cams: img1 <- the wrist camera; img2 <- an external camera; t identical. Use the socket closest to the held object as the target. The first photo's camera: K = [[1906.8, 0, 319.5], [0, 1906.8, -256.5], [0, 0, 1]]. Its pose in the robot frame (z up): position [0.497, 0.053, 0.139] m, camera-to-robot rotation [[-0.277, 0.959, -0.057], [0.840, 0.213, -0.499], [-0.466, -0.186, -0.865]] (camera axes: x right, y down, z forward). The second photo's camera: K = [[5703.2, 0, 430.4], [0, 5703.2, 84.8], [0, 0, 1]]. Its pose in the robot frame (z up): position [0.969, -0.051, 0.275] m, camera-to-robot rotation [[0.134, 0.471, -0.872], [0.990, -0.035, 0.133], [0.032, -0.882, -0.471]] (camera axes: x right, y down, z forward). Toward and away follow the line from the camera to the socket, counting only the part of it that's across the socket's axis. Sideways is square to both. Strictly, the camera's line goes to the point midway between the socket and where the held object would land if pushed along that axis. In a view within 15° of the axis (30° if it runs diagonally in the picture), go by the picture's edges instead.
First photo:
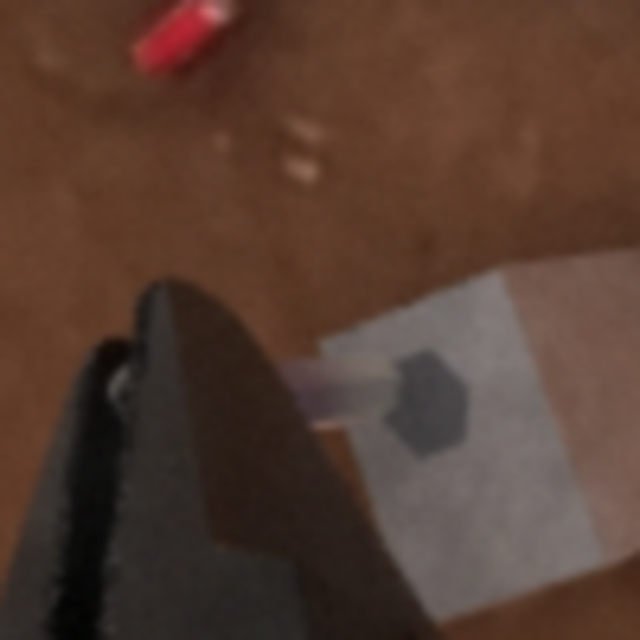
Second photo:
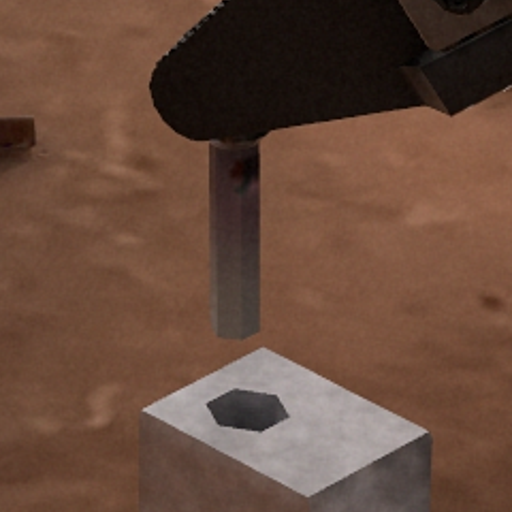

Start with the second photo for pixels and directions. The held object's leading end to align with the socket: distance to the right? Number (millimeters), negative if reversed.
1.3

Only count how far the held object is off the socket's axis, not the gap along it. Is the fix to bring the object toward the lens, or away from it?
Toward the lens, 1.6 mm.

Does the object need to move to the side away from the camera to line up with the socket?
No

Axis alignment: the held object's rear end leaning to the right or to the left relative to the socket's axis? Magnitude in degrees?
1° left
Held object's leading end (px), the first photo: (373, 386)
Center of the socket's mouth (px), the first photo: (425, 403)
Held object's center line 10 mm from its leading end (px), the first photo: (304, 395)
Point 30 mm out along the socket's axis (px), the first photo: (213, 461)
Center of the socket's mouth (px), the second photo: (247, 410)
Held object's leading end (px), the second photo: (235, 328)
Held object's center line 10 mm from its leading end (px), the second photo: (234, 229)
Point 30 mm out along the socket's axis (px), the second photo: (253, 117)
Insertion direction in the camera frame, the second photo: [-0.03, 0.88, 0.47]
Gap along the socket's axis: 7.6 mm
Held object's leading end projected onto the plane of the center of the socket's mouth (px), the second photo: (233, 400)
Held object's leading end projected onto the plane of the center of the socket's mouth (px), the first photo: (419, 375)

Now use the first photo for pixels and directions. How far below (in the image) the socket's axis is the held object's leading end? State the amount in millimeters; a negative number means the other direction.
-2.0
